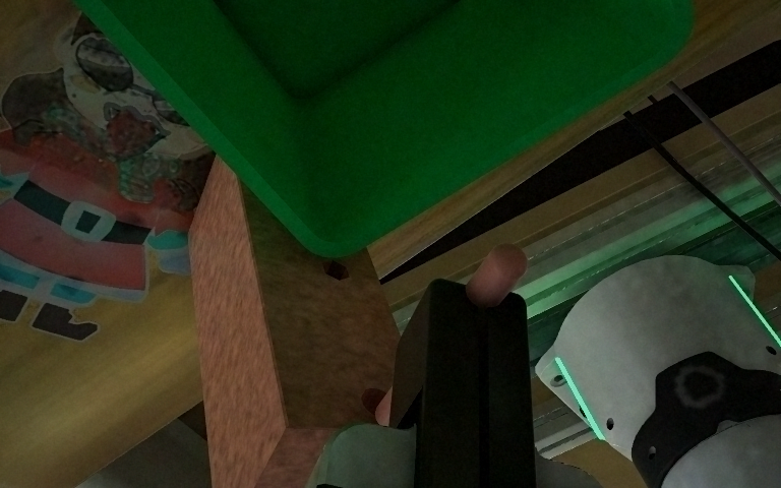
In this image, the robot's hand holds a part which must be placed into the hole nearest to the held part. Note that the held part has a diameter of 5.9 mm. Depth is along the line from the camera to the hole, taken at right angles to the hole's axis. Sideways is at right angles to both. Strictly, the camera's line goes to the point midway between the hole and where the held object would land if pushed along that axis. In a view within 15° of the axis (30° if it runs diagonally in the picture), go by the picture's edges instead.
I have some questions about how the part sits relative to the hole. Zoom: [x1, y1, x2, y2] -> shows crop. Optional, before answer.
[330, 378, 440, 488]
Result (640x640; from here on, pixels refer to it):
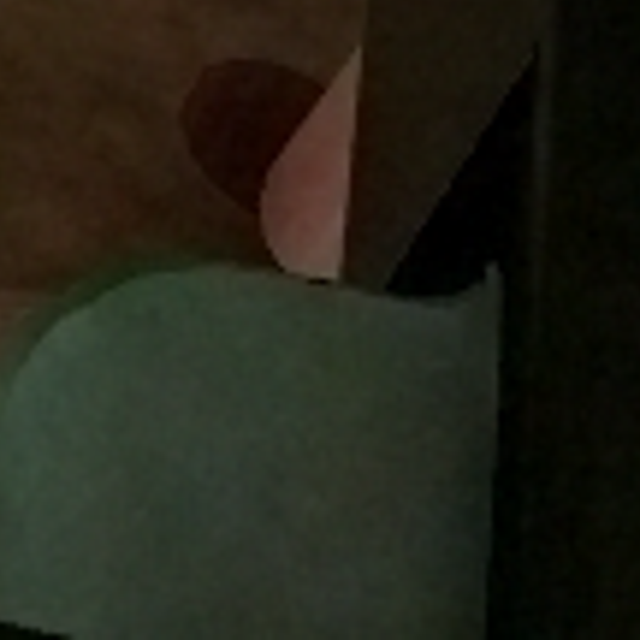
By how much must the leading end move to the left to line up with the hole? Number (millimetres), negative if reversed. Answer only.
+3.1
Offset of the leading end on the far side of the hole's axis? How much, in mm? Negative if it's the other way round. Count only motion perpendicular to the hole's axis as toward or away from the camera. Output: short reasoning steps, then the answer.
Leading end at (325, 230), hole at (280, 143)
Gap along the axis ≈ 1.6 mm
Pushed straight in, it lands at (307, 257)
Its miss has a component of 80.7 px nearer to the camera
Scale that way ≈ 17.98 px/mm
Offset = 80.7 / 17.98 = 4.5 mm
So: -4.5
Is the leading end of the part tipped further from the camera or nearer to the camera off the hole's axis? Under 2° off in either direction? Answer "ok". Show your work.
If it were straight, the part would be seen about 48° from end-on
It's seen about 26° from end-on
Its rear end leans 48 - 26 = 22° nearer to the camera, so its leading end points further from the camera
So: further
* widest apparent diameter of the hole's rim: 219 px
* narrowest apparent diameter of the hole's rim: 144 px
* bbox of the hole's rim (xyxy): [179, 59, 380, 230]
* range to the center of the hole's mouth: 16.6 cm
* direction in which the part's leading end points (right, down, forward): [-0.28, 0.54, 0.79]
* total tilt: 22°
